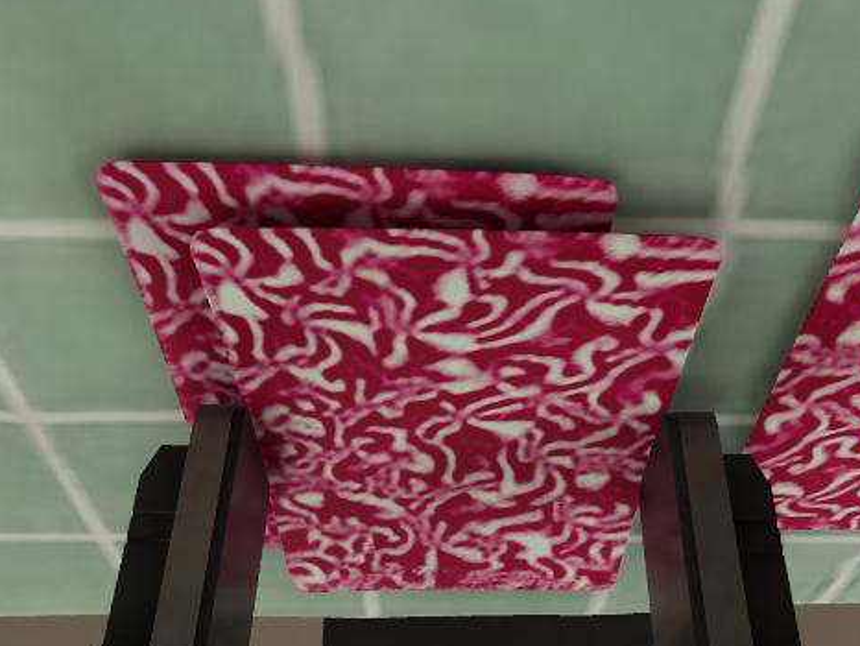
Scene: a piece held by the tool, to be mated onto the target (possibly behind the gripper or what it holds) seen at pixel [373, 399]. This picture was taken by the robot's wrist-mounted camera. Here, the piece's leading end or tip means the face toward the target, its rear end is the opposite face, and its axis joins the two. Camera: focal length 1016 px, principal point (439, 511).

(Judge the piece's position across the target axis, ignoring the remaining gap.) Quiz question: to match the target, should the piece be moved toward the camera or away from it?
Toward it
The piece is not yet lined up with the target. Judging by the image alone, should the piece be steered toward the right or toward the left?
Toward the left
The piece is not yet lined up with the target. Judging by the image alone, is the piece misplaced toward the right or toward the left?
Toward the right
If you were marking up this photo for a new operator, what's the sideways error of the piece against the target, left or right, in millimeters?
Right, 11.6 mm
